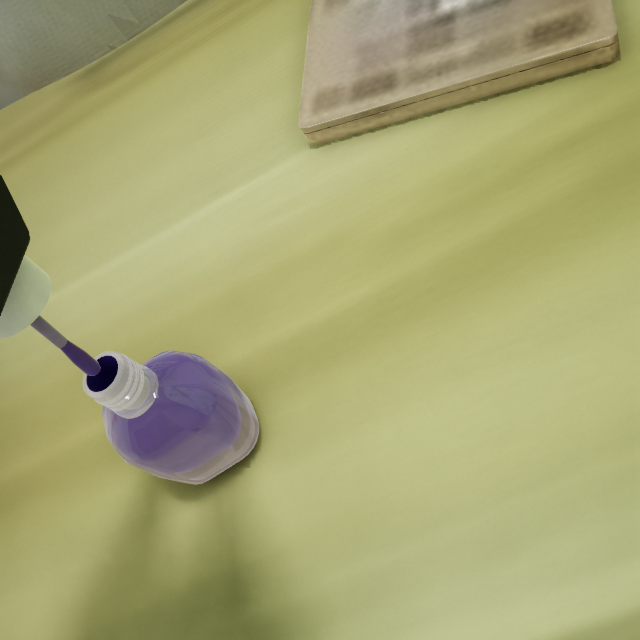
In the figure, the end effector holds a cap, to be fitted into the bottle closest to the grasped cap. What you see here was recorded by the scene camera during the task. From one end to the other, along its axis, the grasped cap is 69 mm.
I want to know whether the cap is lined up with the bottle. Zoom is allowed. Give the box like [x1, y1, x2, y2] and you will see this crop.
[0, 260, 180, 440]
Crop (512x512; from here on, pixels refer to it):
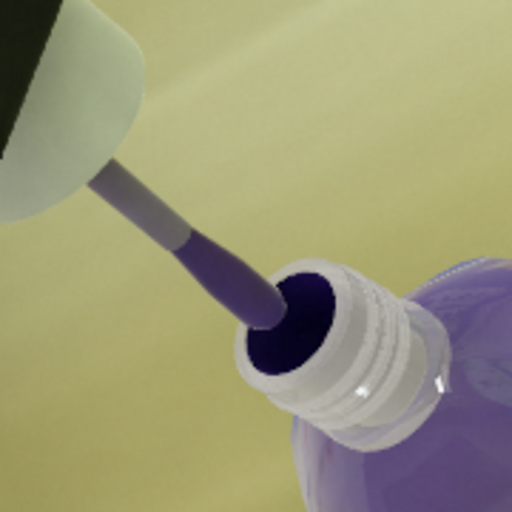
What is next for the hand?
Tilt the cap's tail end 8° down in the image, pivoting on its leading end. Then slide it straight in.
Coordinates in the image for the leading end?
(271, 315)
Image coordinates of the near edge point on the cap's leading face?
(285, 323)
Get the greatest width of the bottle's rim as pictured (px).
110
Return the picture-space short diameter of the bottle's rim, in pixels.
74
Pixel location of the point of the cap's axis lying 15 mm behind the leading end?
(156, 218)
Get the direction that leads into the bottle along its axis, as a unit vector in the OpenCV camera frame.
[0.41, 0.43, 0.80]
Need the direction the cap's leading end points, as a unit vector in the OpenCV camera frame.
[0.34, 0.55, 0.76]
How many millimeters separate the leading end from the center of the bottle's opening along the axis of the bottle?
2.1 mm
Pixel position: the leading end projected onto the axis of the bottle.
(272, 312)
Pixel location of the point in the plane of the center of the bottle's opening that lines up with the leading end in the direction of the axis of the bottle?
(288, 324)
